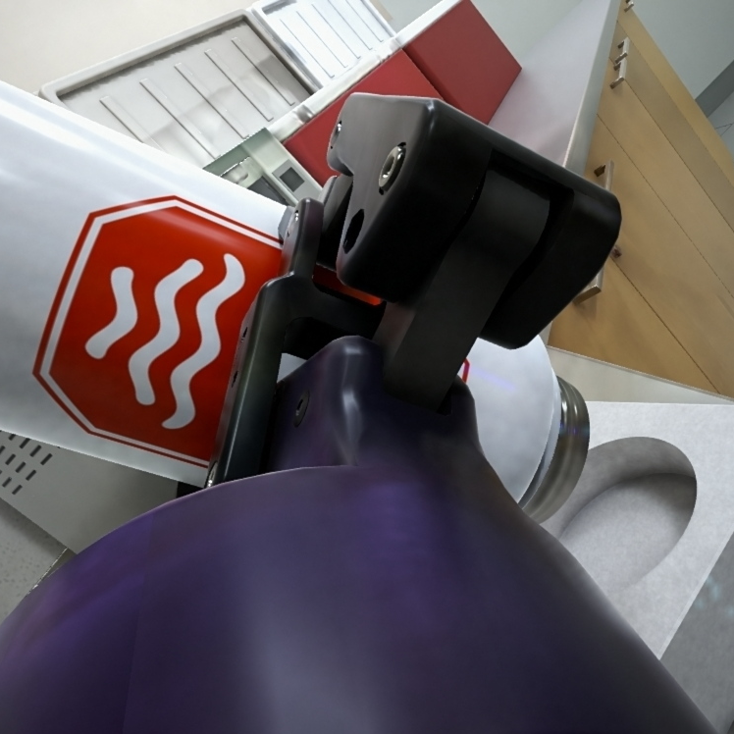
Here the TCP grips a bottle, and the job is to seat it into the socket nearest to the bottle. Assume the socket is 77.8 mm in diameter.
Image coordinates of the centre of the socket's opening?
[597, 512]
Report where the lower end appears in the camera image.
[535, 452]
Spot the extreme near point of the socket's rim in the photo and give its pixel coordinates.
[652, 569]
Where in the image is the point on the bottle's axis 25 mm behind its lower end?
[479, 431]
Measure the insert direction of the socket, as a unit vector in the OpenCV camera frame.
[0.69, 0.68, 0.26]
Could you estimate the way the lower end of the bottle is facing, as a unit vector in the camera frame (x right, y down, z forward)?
[0.90, 0.33, 0.29]
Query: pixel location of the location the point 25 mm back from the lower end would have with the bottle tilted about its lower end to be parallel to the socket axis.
[493, 407]
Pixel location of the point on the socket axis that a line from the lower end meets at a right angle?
[536, 448]
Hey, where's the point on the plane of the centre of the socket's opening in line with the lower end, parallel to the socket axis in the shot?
[597, 517]
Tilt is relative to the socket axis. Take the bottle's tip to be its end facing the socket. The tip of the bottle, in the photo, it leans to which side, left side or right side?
right
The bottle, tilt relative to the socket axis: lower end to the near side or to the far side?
Far side
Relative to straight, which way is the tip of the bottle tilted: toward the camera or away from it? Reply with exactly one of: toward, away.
away
